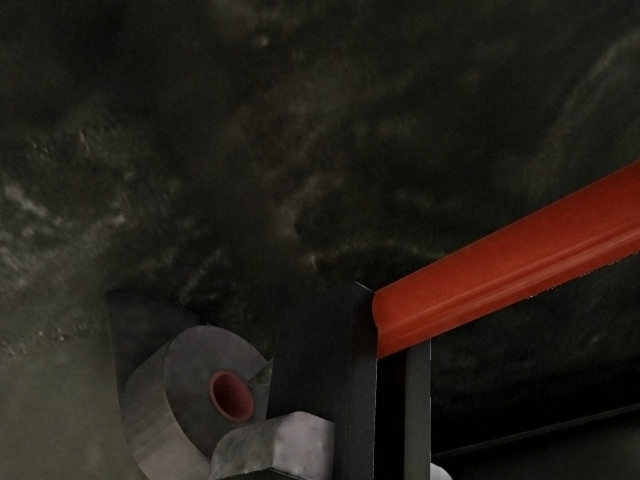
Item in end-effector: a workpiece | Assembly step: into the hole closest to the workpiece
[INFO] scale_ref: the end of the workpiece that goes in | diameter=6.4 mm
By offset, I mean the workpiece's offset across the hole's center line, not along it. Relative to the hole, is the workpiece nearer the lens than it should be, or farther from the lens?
Nearer
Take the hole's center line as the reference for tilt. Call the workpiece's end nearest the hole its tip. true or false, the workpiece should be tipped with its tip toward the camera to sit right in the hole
true
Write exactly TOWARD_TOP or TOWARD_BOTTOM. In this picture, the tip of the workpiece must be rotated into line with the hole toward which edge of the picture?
TOWARD_BOTTOM
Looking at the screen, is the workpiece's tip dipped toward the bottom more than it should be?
No
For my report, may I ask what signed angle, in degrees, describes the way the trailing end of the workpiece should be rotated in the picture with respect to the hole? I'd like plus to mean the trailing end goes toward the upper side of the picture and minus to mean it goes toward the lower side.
+8.1°
